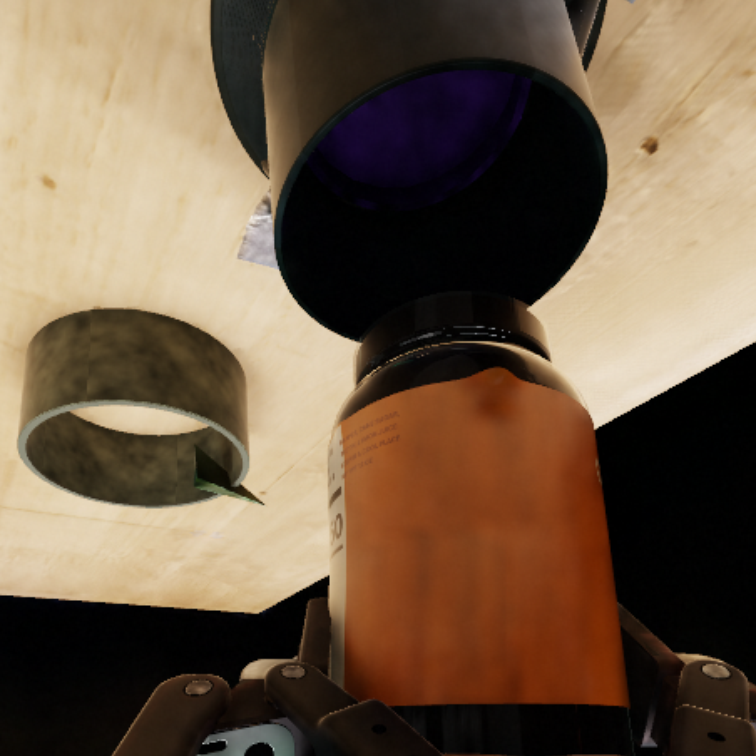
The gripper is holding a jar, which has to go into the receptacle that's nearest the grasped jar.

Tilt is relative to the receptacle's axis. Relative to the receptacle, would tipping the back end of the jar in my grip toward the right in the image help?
Yes
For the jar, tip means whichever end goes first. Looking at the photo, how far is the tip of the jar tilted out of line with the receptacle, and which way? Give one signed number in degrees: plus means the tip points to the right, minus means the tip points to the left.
5°
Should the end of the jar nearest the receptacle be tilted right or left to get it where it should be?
left
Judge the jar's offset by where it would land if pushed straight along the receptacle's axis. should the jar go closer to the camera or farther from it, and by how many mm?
closer to the camera, 31.2 mm
